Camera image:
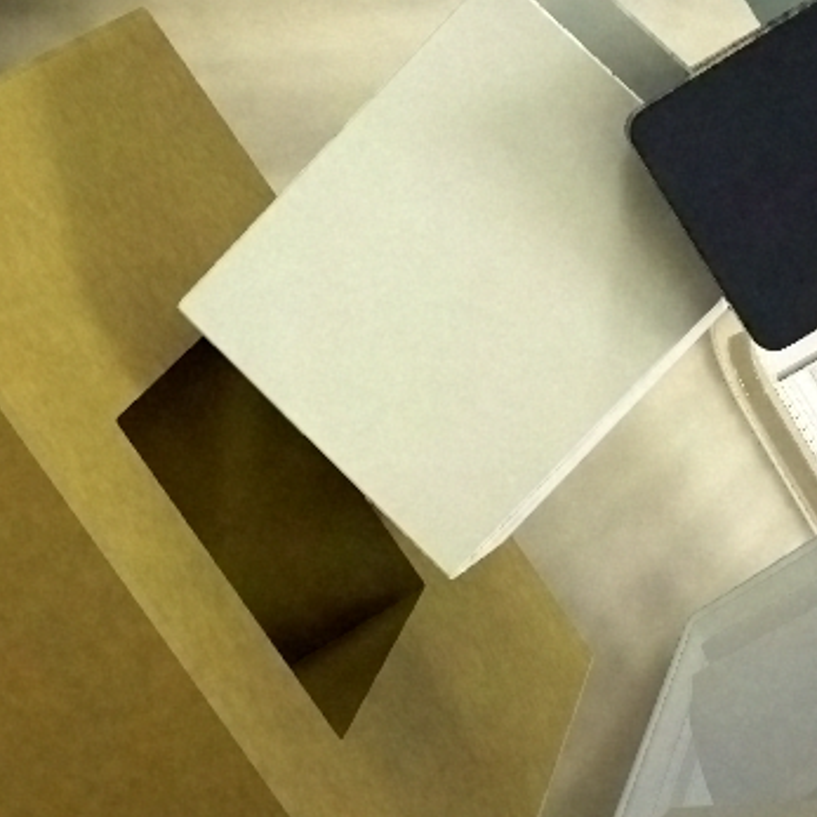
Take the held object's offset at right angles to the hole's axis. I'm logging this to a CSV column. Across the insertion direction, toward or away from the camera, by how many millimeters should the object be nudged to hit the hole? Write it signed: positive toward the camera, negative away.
-1
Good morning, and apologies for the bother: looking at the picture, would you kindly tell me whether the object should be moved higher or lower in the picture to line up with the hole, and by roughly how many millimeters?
Lower, by 3 mm
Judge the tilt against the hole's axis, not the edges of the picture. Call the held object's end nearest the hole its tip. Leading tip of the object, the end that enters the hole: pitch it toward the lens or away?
Away
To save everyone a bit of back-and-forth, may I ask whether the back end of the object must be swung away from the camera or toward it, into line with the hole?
Toward
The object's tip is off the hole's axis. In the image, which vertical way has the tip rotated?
Down
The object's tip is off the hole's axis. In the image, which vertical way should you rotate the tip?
Up
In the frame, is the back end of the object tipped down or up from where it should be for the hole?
up
